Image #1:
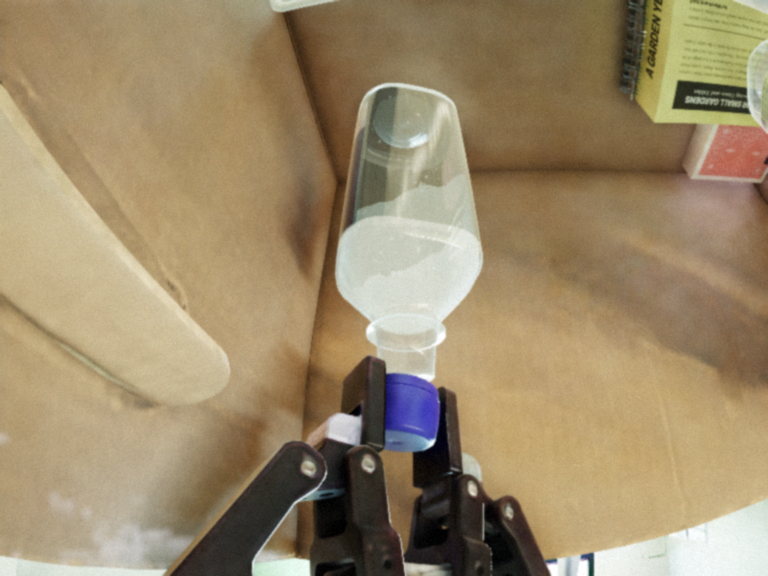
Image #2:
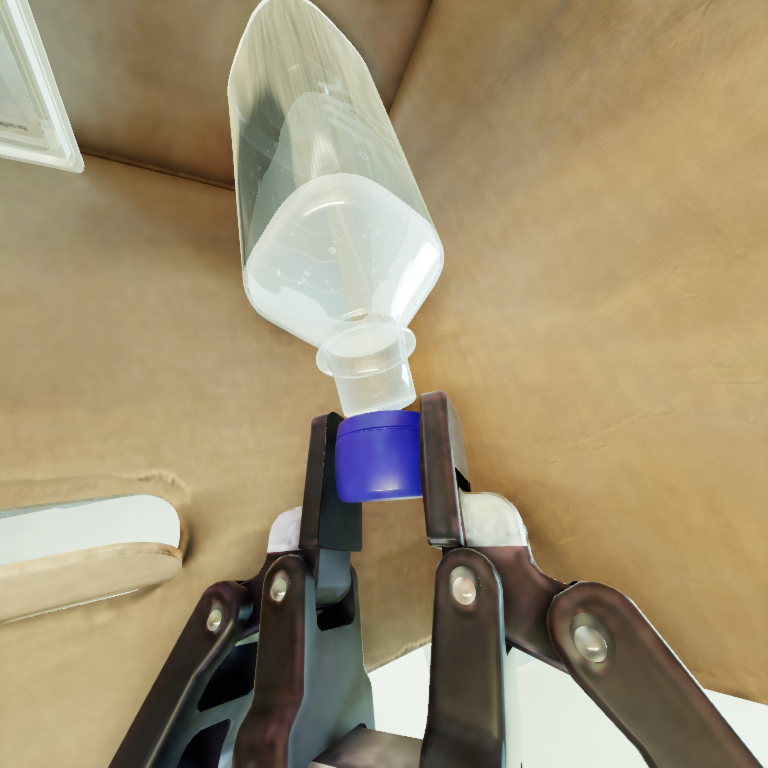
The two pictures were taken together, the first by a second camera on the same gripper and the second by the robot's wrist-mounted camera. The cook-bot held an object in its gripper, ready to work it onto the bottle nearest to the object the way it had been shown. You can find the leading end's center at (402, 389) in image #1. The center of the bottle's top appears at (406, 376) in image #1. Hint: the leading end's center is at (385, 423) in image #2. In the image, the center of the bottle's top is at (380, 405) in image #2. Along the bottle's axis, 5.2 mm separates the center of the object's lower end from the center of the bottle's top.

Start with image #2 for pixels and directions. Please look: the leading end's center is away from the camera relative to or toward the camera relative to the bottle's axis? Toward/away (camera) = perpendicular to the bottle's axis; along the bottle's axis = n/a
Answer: Away
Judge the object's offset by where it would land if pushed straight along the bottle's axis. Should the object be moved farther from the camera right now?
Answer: No
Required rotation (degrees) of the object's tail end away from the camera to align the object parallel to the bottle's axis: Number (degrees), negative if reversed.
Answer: 0
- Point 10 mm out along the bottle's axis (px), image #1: (405, 400)
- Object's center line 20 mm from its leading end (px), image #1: (395, 437)
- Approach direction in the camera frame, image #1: [0.03, -0.84, 0.55]
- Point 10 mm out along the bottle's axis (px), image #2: (388, 437)
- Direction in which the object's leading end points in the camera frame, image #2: [-0.07, -0.93, 0.37]
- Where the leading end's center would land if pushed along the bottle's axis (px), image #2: (381, 407)
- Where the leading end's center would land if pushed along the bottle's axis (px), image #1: (402, 377)
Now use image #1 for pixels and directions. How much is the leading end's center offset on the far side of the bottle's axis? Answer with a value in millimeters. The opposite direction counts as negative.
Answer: +1
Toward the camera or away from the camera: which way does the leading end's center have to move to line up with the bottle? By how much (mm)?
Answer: Toward, 1 mm
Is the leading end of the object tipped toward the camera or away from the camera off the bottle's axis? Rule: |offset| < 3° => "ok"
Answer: Away
